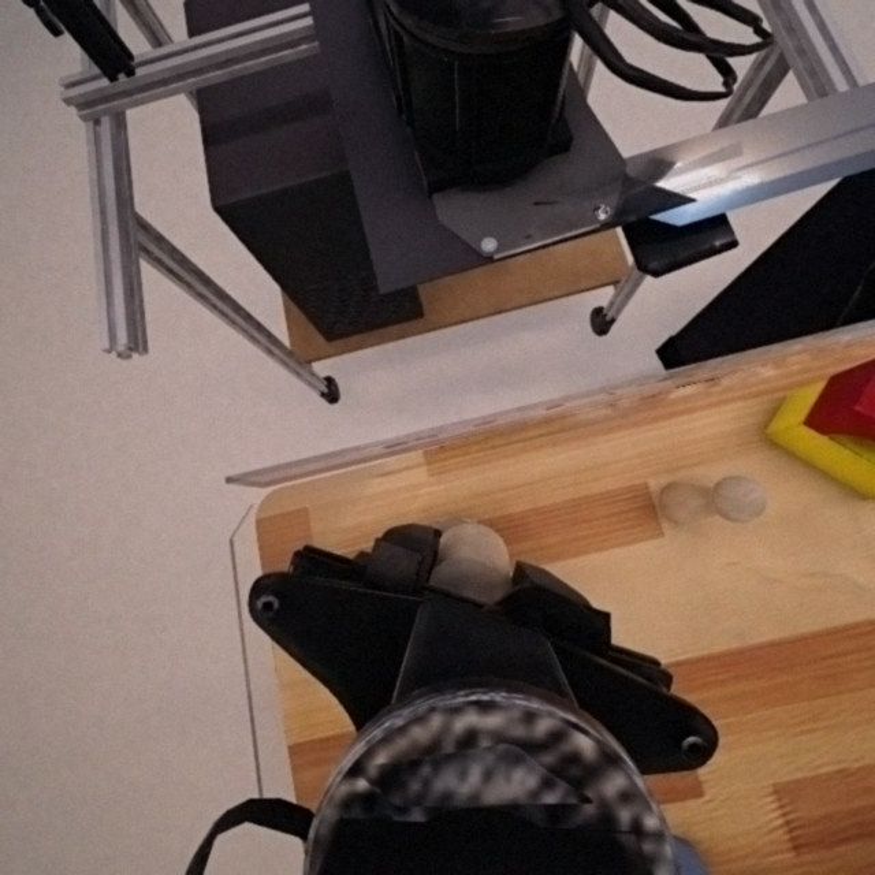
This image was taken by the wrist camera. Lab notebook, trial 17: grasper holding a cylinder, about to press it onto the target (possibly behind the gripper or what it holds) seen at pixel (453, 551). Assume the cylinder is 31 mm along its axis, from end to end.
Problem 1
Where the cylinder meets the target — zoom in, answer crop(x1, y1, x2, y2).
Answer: crop(370, 430, 570, 630)
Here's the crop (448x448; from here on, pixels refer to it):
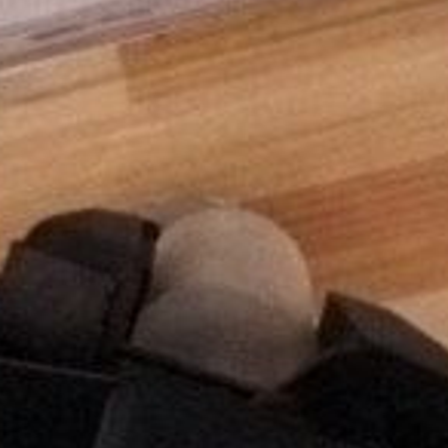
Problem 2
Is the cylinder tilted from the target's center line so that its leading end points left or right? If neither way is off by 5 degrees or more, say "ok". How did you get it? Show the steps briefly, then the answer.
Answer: Leading end at [226, 282]
20 mm back along its center line: [222, 339]
If it were straight, that would be at [224, 293]
The difference has a component of 3.4 px left
At about 6.42 px/mm, that's 3.4 / 6.42 = 0.5 mm
Its rear end leans asin(0.5 / 20) = 1° that way, so its leading end points right
=> ok
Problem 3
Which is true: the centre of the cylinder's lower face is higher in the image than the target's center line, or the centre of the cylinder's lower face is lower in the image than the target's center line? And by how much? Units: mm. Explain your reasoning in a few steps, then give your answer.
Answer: Leading end at [226, 282], target at [186, 270]
Gap along the axis ≈ 13.4 mm
Pushed straight on, it lands at [228, 276]
Its miss has a component of 5.2 px down in the image
Scale that way ≈ 5.41 px/mm
Offset = 5.2 / 5.41 = 1.0 mm
=> 1.0 mm lower
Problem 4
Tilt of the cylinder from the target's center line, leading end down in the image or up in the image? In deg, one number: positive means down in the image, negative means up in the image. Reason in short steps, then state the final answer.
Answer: Leading end at [226, 282]
20 mm back along its center line: [222, 339]
If it were straight, that would be at [224, 293]
The difference has a component of 46.4 px down in the image
At about 6.67 px/mm, that's 46.4 / 6.67 = 7.0 mm
Its rear end leans asin(7.0 / 20) = 20° that way, so its leading end points up in the image
=> -20
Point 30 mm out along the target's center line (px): [175, 285]
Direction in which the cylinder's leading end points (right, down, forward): [0.12, -0.17, 0.98]
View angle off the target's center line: 5 degrees
